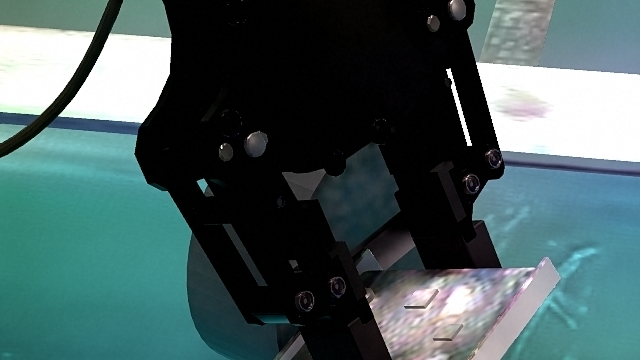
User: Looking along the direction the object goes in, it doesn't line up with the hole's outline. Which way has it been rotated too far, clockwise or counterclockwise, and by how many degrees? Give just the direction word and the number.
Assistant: counterclockwise 13
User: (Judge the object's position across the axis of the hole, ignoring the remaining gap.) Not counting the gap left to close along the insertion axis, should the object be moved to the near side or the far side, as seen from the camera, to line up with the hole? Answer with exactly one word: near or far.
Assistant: far
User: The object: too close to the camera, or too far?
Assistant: Too close
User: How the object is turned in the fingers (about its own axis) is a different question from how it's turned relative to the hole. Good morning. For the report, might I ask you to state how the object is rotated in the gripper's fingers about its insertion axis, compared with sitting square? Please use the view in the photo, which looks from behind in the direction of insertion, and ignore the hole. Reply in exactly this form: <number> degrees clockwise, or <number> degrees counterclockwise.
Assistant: 13 degrees counterclockwise
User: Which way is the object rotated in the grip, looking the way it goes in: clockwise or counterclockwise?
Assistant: counterclockwise
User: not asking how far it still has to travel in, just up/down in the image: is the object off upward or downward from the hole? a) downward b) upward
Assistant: a
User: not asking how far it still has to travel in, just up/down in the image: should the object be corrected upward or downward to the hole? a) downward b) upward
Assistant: b
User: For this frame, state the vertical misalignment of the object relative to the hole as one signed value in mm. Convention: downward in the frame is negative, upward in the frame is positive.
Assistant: -20.2 mm
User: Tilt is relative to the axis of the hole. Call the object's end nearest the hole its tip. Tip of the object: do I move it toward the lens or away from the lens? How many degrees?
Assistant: Toward the lens, 20°
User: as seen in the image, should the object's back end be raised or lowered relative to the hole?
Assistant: it should be lowered.
